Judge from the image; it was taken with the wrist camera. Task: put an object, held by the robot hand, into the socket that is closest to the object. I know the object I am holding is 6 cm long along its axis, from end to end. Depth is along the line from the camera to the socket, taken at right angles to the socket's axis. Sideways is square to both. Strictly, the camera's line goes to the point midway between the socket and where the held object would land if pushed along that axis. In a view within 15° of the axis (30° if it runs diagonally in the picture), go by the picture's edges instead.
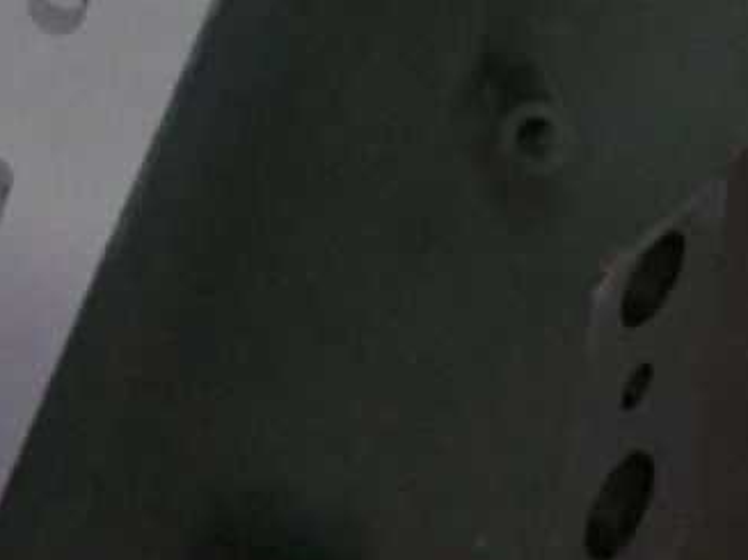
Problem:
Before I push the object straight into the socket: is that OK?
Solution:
Not yet. Tilt the object's rear end 11° left and 7° to the far side, pivoting on its leading end. Move the object 1.7 mm left. Then slide it straight in.
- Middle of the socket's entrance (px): (536, 137)
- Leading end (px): (610, 257)
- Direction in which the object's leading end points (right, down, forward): [-0.29, -0.16, 0.94]
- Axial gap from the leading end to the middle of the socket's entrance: 34.4 mm
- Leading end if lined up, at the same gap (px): (592, 264)
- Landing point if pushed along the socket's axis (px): (551, 131)
